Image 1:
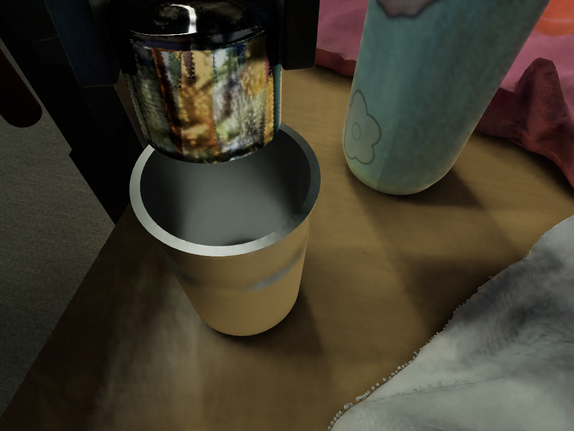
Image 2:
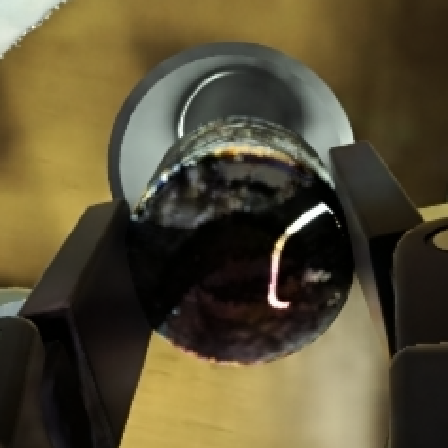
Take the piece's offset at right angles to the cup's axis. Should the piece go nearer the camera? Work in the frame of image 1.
Yes
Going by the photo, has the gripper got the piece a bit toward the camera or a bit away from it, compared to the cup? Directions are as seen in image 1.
A bit away from the camera, 5 mm.
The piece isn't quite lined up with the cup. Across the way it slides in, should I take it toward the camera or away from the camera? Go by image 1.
toward
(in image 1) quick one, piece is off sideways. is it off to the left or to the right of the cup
to the left
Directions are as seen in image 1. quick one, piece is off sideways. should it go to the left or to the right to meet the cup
to the right
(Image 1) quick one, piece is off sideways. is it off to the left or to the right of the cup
to the left
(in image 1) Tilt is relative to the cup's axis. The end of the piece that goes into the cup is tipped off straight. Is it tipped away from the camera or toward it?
toward
